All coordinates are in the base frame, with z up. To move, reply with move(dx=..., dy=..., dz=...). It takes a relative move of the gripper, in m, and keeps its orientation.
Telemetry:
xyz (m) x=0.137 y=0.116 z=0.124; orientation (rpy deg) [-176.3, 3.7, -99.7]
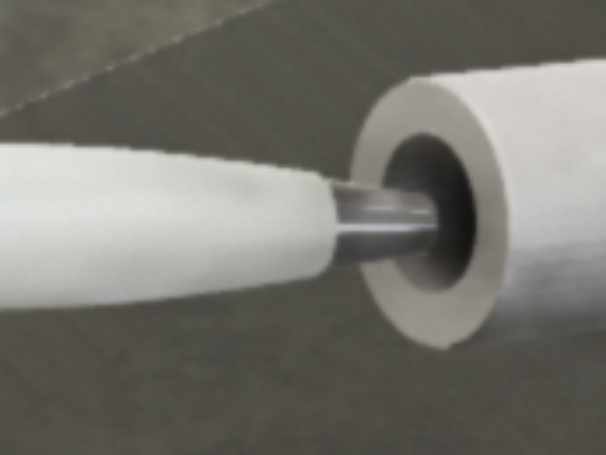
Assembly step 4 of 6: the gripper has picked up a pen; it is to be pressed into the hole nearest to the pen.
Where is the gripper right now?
x=0.137 y=0.116 z=0.124
